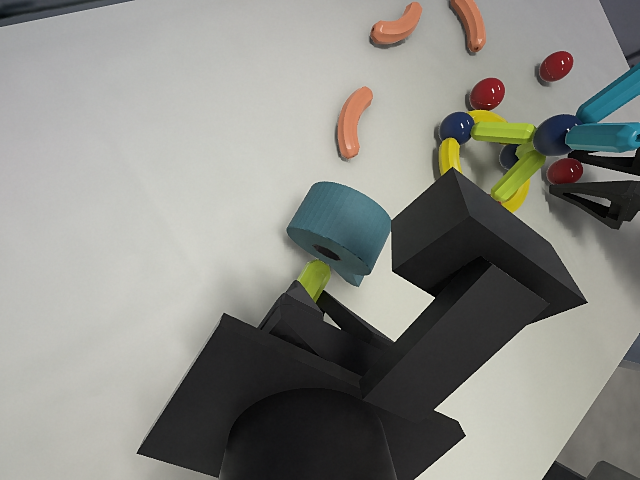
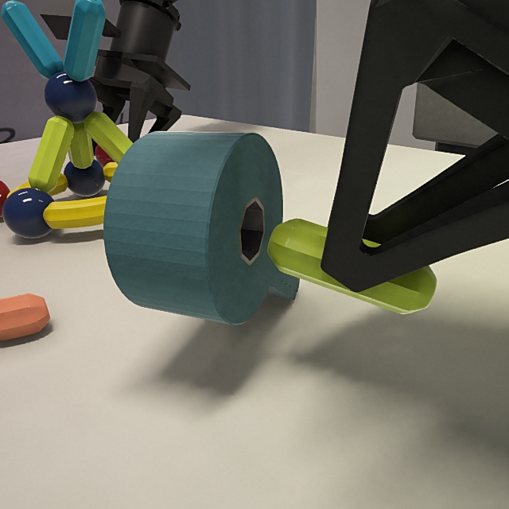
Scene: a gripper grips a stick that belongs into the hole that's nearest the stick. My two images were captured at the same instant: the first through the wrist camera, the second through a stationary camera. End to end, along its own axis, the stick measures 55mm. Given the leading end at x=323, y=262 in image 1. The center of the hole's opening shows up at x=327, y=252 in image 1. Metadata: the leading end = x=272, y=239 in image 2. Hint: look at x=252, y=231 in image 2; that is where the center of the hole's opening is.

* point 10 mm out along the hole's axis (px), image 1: x=320, y=265
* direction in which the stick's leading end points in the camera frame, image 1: [0.51, -0.86, 0.01]
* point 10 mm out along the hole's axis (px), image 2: x=280, y=233
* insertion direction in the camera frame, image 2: [-0.92, -0.12, 0.37]
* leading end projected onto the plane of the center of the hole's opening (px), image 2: x=255, y=237
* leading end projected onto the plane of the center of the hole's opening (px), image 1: x=327, y=254
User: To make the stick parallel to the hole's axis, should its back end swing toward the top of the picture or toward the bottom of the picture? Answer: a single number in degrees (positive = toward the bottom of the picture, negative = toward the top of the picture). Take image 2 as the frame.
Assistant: -12
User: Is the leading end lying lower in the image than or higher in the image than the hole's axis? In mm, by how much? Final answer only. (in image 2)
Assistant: lower, 2 mm
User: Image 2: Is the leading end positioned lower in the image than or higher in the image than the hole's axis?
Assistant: lower
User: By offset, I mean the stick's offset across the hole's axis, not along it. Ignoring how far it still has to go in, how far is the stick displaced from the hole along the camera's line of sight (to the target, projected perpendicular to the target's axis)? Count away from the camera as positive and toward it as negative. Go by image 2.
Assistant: +3 mm
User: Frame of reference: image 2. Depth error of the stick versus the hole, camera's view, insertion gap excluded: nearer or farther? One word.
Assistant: farther
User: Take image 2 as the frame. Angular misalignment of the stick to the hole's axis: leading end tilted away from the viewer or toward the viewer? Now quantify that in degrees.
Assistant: toward, 8 degrees
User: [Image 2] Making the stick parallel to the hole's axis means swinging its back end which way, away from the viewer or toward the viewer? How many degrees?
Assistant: toward, 8 degrees
